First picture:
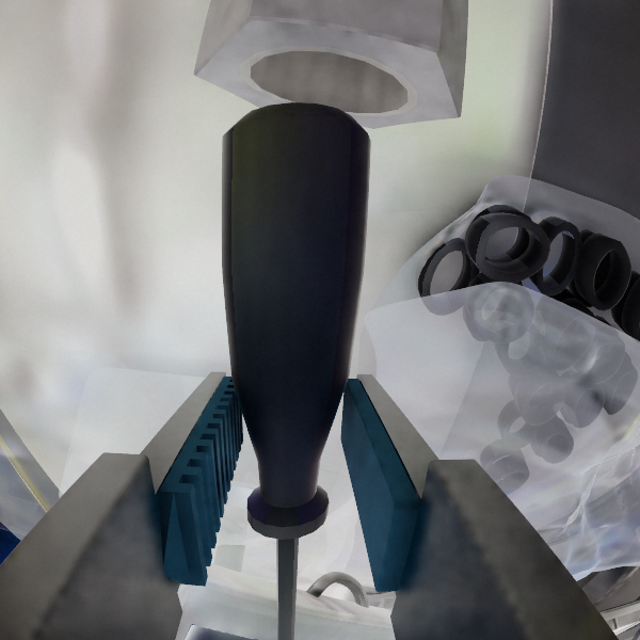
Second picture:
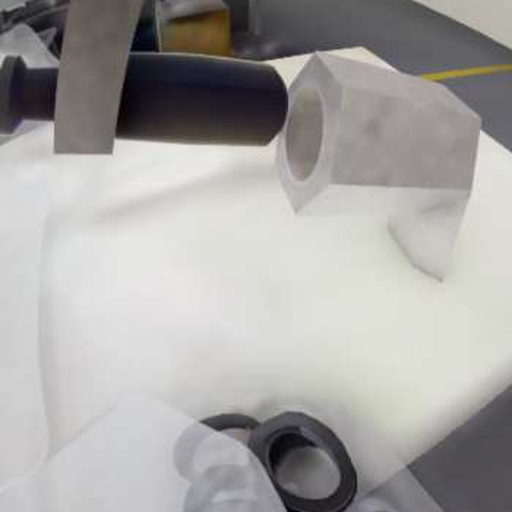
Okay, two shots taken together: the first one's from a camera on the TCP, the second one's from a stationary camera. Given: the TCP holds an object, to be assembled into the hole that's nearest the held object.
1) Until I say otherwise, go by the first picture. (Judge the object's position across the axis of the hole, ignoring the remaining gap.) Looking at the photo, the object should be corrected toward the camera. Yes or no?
No
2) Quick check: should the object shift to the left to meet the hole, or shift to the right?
It should shift to the right.
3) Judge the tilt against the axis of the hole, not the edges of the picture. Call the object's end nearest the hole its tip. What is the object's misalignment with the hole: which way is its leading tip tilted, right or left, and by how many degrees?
Left, 7 degrees
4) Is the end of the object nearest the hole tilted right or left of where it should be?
left
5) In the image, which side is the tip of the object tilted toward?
Left
